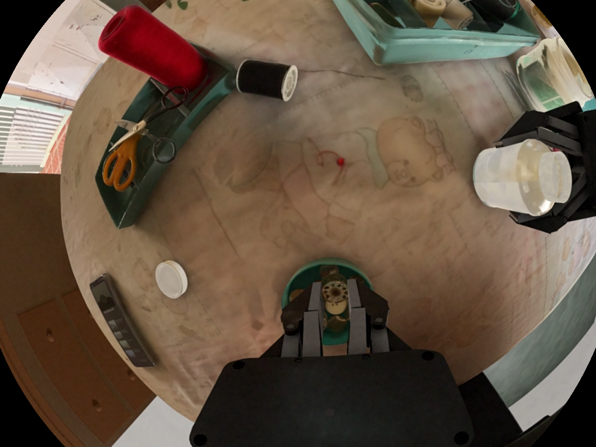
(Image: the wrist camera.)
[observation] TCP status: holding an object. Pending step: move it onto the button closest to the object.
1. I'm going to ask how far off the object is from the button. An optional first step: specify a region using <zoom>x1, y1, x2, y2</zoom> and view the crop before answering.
<zoom>270, 240, 370, 340</zoom>
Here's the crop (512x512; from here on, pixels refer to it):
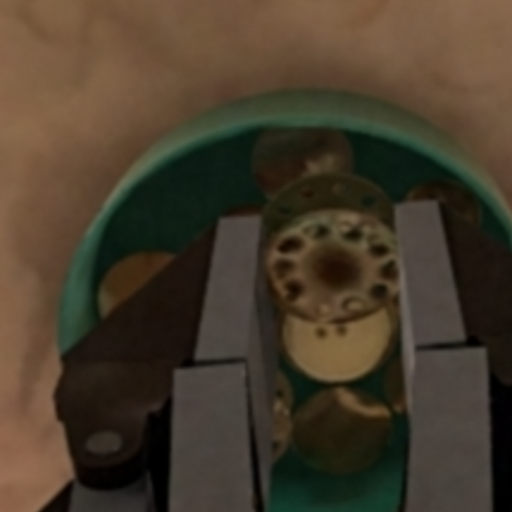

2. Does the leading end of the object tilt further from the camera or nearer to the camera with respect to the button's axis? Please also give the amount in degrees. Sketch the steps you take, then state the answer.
If it were straight, the object would be seen about 23° from end-on
It's seen about 35° from end-on
Its rear end leans 35 - 23 = 12° further from the camera, so its leading end points nearer to the camera
=> nearer, 12°
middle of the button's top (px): (302, 165)
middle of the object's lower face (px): (329, 228)
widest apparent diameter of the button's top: 101 px
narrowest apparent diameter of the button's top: 94 px
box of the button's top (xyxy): [251, 116, 353, 211]
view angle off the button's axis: 20°
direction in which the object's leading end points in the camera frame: [0.12, -0.33, 0.94]
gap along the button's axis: 29.9 mm
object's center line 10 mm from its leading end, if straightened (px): (330, 255)
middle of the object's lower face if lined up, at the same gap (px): (299, 232)
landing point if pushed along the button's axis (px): (327, 161)
